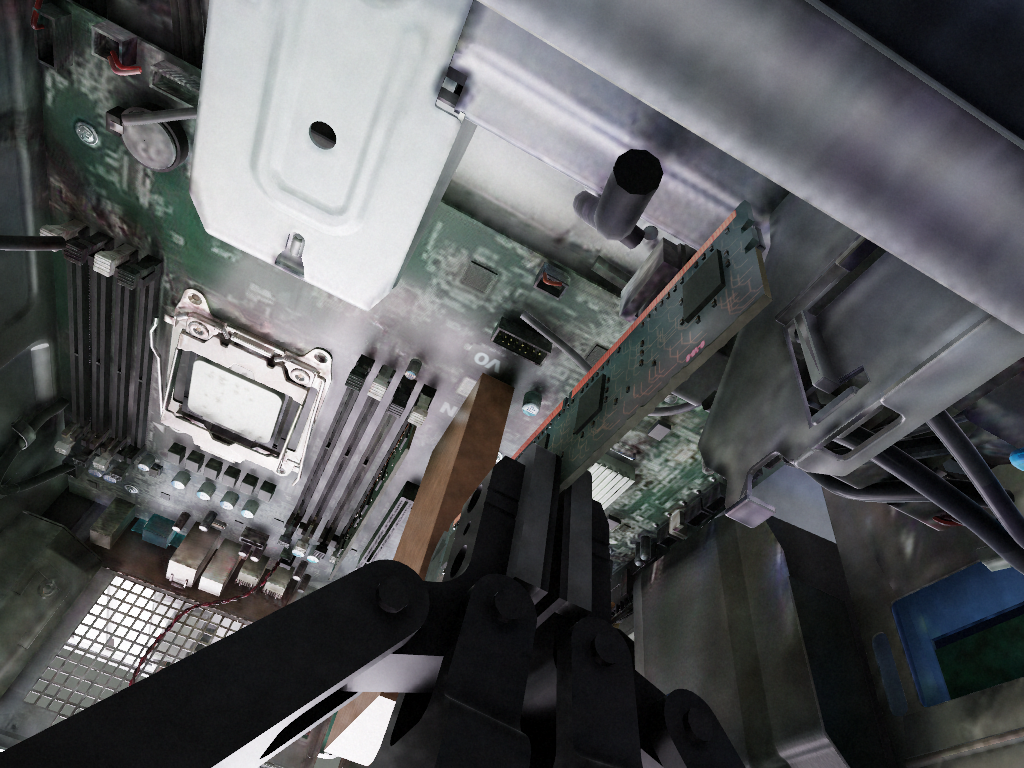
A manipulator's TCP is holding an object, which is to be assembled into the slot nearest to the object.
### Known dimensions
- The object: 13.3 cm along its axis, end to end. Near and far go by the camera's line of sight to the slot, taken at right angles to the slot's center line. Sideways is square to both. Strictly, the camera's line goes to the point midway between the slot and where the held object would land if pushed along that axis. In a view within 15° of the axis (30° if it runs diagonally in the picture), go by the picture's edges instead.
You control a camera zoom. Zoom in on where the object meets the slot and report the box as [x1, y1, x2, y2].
[340, 230, 760, 650]
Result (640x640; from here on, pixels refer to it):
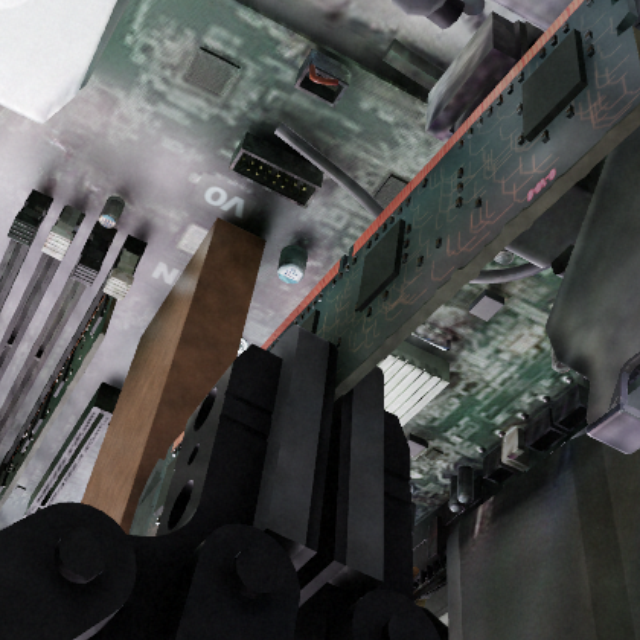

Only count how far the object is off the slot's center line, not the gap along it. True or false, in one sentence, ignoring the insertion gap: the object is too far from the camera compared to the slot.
True, it is too far from the camera.

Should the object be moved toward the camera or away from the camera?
toward the camera

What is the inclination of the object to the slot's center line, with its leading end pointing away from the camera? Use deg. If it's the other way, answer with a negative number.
1.2

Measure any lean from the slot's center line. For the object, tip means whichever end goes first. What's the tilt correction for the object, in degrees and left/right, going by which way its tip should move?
2.4° right

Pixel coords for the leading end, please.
[151, 513]

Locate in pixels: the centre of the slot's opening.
[141, 539]

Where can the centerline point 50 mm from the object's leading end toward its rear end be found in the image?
[268, 394]

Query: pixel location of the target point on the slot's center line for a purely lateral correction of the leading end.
[153, 526]

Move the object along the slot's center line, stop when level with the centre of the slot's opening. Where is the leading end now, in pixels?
[140, 526]

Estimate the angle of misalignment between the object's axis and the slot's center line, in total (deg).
2.7 degrees
